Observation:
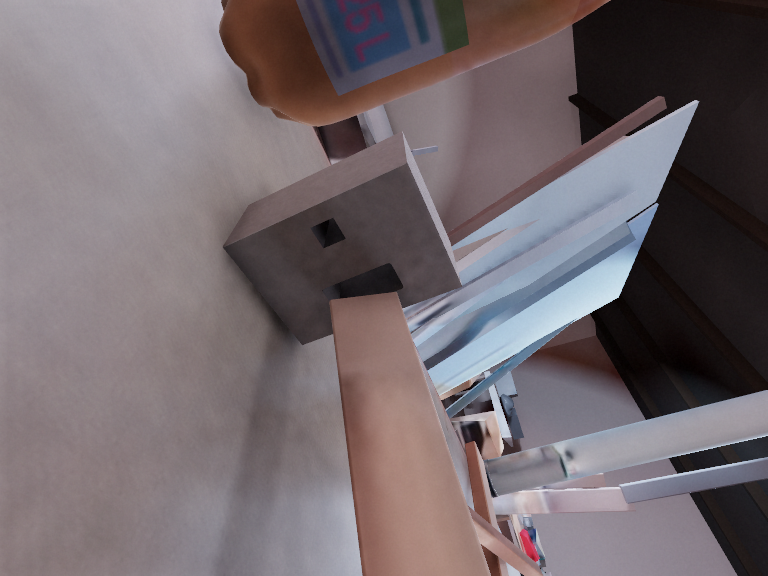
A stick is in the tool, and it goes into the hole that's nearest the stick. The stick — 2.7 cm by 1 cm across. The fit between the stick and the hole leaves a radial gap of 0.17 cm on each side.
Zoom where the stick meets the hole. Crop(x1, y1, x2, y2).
crop(200, 146, 630, 576)
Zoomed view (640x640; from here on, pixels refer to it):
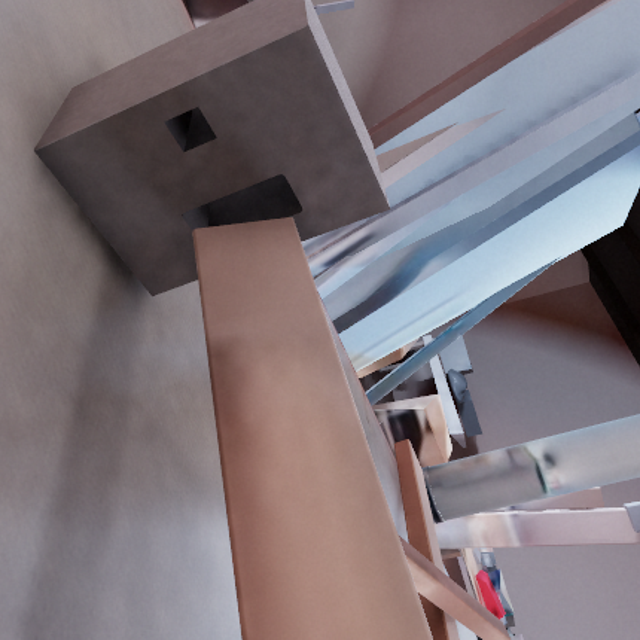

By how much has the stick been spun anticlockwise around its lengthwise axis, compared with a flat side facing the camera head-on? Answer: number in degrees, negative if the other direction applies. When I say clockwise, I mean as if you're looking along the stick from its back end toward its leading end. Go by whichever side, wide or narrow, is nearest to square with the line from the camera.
-7

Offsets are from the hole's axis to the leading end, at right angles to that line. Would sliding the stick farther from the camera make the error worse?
Yes

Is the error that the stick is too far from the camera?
Yes

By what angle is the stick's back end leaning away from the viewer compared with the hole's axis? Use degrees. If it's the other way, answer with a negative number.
1

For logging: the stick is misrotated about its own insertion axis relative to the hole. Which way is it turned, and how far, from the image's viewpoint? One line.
clockwise 24 degrees
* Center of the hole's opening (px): (242, 212)
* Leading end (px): (244, 237)
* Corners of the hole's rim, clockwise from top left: (180, 214), (283, 172), (304, 211), (204, 248)
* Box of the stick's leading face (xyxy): [192, 216, 293, 257]
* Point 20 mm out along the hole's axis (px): (239, 261)
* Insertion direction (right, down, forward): [-0.01, -0.59, 0.81]
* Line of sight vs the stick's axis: 41°
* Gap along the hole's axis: 4.3 mm
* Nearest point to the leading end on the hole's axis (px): (241, 222)
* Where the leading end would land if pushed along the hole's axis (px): (244, 227)
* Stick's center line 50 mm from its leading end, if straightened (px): (236, 392)
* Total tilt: 10°
